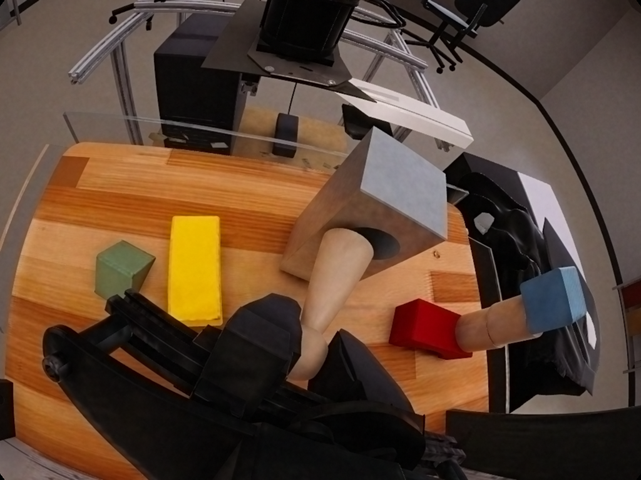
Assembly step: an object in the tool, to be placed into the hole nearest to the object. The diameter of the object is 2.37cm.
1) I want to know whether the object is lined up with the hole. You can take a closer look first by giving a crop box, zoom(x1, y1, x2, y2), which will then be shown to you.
zoom(180, 210, 420, 450)
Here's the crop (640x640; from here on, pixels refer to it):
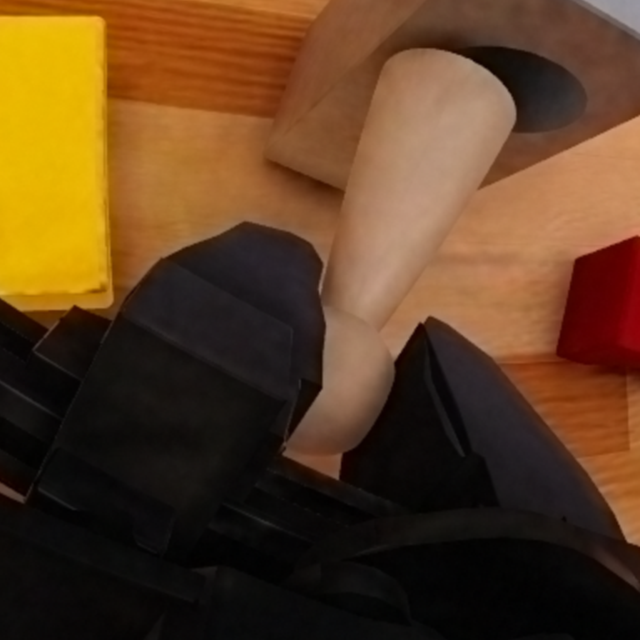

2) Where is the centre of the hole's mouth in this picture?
(505, 93)

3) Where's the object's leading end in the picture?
(447, 98)

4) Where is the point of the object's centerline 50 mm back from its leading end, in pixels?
(322, 375)

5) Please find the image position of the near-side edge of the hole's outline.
(517, 49)

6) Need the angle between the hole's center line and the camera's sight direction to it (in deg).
60 degrees

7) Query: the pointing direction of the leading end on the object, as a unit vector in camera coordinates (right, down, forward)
[0.38, -0.73, 0.57]

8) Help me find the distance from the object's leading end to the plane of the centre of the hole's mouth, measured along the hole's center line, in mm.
4.0 mm

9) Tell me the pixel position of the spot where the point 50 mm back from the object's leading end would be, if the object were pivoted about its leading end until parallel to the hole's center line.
(371, 399)

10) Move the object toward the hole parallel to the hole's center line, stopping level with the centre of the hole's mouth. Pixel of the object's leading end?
(452, 78)

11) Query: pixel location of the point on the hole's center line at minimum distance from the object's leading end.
(501, 113)

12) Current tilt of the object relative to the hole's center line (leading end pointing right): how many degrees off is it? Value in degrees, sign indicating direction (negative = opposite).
8

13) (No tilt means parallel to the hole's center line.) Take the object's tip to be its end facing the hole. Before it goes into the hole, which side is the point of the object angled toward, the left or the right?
It's angled toward the right.

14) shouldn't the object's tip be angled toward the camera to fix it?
yes

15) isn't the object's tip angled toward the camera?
no
